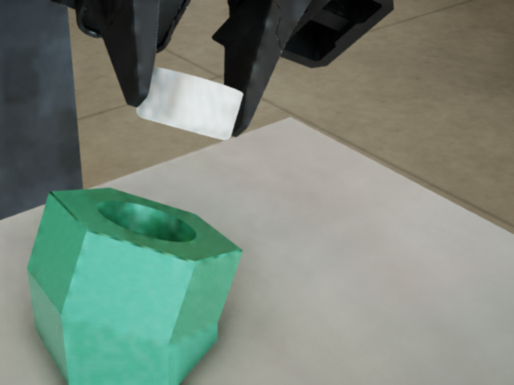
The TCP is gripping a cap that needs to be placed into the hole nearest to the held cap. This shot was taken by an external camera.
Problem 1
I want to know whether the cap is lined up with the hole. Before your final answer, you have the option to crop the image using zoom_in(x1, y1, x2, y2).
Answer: zoom_in(50, 50, 270, 270)
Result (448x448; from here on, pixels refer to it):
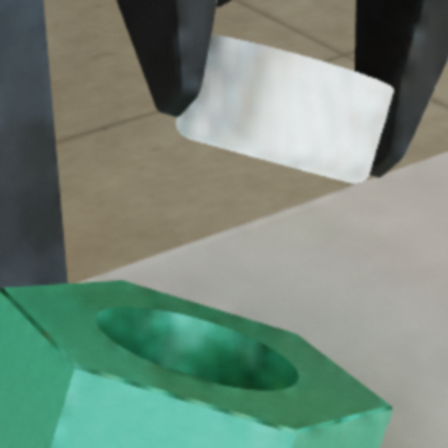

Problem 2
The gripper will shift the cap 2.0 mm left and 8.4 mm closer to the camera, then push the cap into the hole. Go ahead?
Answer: Not yet. Swing the cap's back end 3° right and 8° closer to the camera, pivoting on its leading end. Then make that move, and push it straight in.

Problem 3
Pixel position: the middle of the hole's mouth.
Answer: [200, 347]

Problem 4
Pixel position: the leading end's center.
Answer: [271, 161]

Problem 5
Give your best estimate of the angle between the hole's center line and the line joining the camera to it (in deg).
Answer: 75

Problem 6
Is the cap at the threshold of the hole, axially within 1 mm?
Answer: No

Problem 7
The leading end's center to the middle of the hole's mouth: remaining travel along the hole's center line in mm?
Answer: 36.7 mm

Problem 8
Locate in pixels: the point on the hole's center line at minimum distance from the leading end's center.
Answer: [259, 164]

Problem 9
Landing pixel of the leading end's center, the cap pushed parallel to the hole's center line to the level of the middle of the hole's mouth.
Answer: [213, 339]
